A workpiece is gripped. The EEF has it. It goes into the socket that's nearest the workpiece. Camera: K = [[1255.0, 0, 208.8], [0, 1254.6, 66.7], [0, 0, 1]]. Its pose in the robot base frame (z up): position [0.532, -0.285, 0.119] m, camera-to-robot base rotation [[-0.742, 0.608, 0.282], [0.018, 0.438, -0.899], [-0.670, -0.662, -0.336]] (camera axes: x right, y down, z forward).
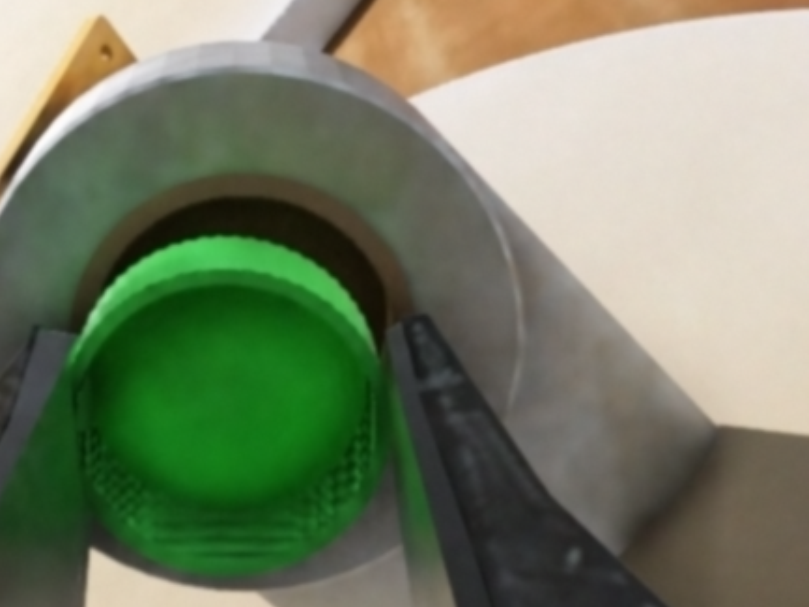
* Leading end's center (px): x=226, y=374
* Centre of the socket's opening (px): x=242, y=341
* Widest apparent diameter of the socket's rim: 303 px
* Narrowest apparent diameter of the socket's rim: 284 px
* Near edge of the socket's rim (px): x=244, y=195
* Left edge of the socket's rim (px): x=91, y=339
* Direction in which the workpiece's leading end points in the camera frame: [0.02, -0.20, 0.98]
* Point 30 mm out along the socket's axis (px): x=243, y=475
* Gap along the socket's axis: 3 mm
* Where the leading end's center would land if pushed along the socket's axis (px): x=226, y=362
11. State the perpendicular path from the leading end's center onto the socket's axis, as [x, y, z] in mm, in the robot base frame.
[-2.9, -0.6, 0.6]
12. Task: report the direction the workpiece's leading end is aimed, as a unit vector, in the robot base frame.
[0.14, -0.97, -0.21]
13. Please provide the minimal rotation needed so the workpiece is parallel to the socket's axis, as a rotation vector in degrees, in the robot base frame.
[1, 0, 1]
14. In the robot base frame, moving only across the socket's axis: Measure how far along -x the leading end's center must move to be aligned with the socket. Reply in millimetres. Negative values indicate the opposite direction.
3
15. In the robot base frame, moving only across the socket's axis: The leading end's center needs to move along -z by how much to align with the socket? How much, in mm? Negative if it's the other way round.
-1
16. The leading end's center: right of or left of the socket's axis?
Left
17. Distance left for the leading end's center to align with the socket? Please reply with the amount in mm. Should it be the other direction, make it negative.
-2
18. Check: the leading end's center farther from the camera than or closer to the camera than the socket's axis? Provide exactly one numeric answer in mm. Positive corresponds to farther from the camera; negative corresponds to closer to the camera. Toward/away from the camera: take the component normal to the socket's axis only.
2
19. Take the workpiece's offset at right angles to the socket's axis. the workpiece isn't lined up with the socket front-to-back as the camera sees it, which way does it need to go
forward, toward the camera
